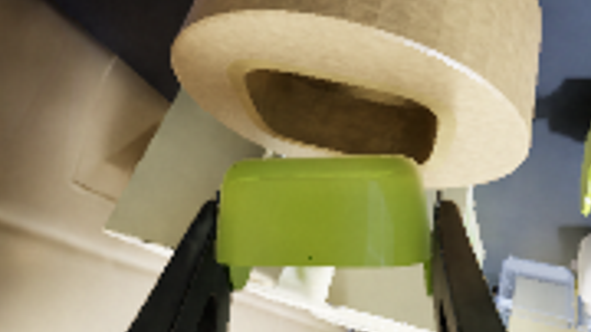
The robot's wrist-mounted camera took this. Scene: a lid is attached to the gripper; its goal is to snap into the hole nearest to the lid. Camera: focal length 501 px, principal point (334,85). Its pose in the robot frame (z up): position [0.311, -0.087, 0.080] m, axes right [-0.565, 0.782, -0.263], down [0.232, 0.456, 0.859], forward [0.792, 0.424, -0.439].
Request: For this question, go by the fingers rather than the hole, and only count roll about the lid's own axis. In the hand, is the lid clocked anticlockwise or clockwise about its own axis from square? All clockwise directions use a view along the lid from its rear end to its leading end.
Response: anticlockwise
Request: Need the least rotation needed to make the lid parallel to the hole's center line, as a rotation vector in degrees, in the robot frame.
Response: [23, -5, 0]
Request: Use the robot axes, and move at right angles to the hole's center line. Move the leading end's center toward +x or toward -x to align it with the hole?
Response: +x
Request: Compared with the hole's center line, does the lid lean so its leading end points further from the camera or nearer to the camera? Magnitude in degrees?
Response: nearer, 16°
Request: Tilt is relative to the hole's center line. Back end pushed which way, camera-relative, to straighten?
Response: Toward the camera.
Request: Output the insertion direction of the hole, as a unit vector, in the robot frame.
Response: [0.00, 0.00, -1.00]
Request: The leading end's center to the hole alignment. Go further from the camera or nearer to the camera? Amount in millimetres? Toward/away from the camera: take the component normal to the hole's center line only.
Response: further, 2.9 mm
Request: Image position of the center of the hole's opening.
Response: (341,122)
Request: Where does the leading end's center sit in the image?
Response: (328,156)
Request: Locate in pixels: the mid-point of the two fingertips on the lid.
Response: (328,210)
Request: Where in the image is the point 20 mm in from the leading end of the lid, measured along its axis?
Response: (330,244)
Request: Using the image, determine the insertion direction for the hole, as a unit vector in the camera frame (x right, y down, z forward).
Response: [0.26, -0.86, 0.44]
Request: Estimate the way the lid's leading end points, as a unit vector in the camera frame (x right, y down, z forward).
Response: [-0.02, -0.98, 0.17]
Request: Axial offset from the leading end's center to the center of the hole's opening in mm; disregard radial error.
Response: 10.5 mm
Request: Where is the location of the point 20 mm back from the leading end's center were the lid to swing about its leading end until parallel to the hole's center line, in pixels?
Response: (303,240)
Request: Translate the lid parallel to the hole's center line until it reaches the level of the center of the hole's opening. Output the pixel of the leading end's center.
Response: (339,117)
